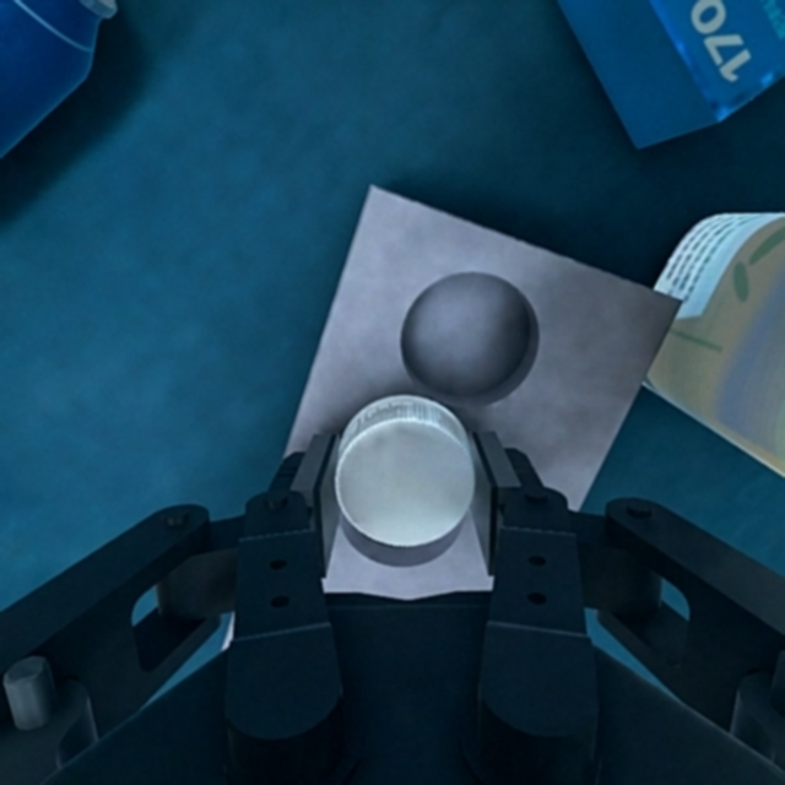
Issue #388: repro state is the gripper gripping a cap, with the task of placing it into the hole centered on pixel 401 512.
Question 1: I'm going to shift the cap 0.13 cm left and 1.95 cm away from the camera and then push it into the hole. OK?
Yes. It's already straight, so go ahead.
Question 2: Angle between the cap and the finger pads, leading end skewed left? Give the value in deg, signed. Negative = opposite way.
-0.4
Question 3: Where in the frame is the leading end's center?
[404, 458]
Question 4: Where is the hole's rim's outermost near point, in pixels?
[399, 453]
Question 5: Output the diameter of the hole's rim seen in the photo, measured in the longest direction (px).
126
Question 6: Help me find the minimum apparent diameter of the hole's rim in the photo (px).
112
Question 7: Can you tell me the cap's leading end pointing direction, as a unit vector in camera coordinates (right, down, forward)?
[0.02, -0.28, 0.96]
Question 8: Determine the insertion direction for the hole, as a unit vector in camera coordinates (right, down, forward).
[0.00, -0.29, 0.96]
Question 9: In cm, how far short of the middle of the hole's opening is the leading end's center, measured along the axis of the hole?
0.49 cm
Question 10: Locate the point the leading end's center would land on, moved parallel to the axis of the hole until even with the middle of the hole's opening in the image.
[404, 451]
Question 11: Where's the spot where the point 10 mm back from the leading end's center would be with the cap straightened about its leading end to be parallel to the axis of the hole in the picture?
[405, 473]
